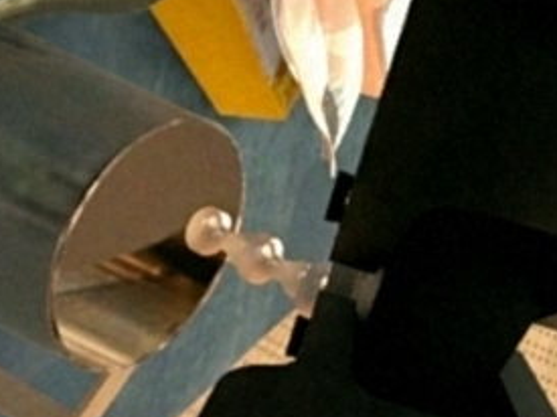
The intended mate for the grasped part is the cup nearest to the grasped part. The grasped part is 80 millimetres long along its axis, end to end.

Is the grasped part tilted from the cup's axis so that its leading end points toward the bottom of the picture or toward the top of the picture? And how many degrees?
3.1 degrees up
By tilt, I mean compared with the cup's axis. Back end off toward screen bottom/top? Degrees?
Toward screen bottom, 3.1°
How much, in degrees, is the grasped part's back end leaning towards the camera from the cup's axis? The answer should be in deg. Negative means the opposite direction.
7.4
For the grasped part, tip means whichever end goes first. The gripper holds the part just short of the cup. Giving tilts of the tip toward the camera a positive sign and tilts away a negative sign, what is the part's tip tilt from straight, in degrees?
-7.4°
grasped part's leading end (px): x=202, y=227
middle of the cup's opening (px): x=167, y=249
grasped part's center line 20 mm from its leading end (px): x=266, y=261
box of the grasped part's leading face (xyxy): [183, 205, 219, 249]
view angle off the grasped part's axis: 52.8 degrees
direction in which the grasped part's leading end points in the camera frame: [-0.83, -0.41, 0.39]
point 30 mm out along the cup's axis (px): x=272, y=299
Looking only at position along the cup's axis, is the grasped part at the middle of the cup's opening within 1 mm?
no
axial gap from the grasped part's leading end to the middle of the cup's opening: 6 mm
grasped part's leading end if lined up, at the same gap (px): x=186, y=258
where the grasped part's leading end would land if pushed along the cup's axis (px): x=182, y=218
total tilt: 8.0 degrees
